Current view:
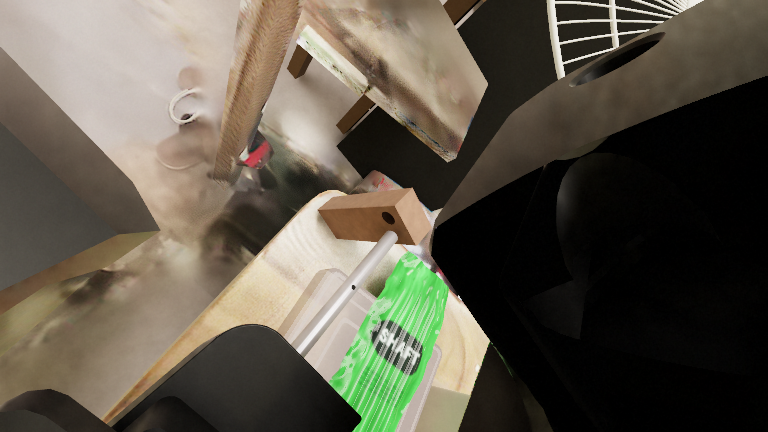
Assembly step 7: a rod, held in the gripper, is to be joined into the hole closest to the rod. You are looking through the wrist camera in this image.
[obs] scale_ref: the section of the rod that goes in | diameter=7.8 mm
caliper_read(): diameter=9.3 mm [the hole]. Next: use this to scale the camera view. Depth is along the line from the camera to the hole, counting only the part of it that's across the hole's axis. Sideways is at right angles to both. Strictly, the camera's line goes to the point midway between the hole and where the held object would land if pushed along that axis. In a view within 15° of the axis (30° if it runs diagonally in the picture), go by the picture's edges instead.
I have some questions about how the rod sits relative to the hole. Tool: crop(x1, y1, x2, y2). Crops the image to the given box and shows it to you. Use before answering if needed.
crop(330, 190, 430, 290)
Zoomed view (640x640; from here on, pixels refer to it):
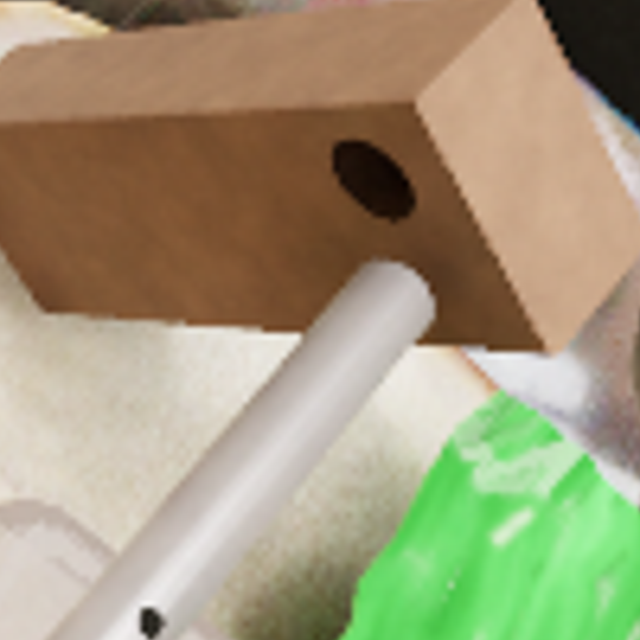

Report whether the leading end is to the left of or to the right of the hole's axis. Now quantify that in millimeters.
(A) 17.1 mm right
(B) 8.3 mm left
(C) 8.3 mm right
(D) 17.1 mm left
C

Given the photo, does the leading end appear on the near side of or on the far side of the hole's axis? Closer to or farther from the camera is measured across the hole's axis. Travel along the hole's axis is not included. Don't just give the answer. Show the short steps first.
Leading end at [402, 287], hole at [372, 180]
Gap along the axis ≈ 4.4 mm
Pushed straight in, it lands at [431, 255]
Its miss has a component of 15.0 px to the far side
Scale that way ≈ 6.09 px/mm
Offset = 15.0 / 6.09 = 2.5 mm
Final answer: far side

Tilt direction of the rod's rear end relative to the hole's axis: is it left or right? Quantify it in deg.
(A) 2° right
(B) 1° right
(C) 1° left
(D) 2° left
A
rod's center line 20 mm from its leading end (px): [276, 440]
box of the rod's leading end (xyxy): [365, 252, 440, 321]
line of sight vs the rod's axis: 54°
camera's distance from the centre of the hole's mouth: 16.4 cm
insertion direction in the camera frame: [0.59, -0.60, 0.54]
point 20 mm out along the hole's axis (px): [231, 326]
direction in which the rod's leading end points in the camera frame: [0.53, -0.58, 0.61]
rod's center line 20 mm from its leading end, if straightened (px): [262, 441]
